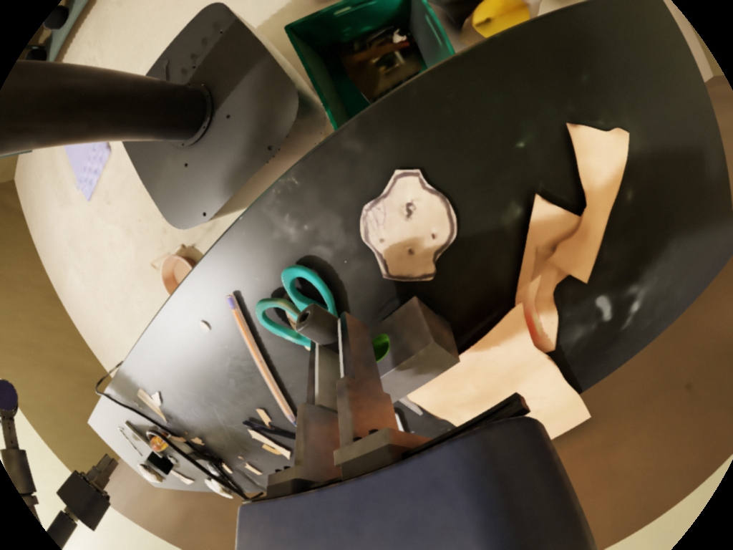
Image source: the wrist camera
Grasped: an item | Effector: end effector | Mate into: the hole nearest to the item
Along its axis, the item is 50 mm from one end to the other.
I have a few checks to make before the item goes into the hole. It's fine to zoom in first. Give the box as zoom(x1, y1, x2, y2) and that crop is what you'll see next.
zoom(280, 270, 420, 410)
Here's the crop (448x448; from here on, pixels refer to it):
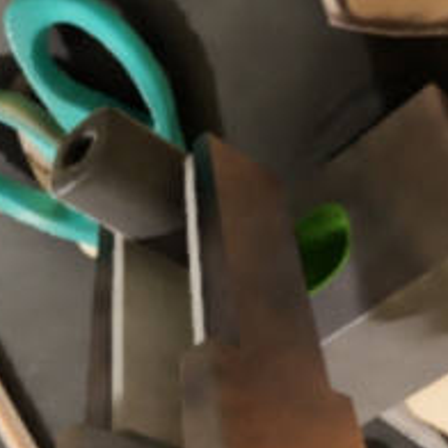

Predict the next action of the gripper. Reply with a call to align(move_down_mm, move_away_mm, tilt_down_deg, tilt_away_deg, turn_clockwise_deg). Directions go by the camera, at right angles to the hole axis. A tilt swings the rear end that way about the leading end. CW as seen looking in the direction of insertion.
align(-5.3, -7.0, -1, 2, 0)

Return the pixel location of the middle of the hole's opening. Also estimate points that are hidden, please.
(308,253)

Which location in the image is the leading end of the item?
(265,256)

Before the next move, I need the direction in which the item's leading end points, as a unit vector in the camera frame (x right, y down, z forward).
[0.67, 0.54, 0.51]

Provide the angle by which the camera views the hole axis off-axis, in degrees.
51 degrees

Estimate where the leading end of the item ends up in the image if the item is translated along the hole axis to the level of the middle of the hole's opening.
(277,264)

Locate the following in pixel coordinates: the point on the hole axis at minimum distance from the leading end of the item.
(296,245)
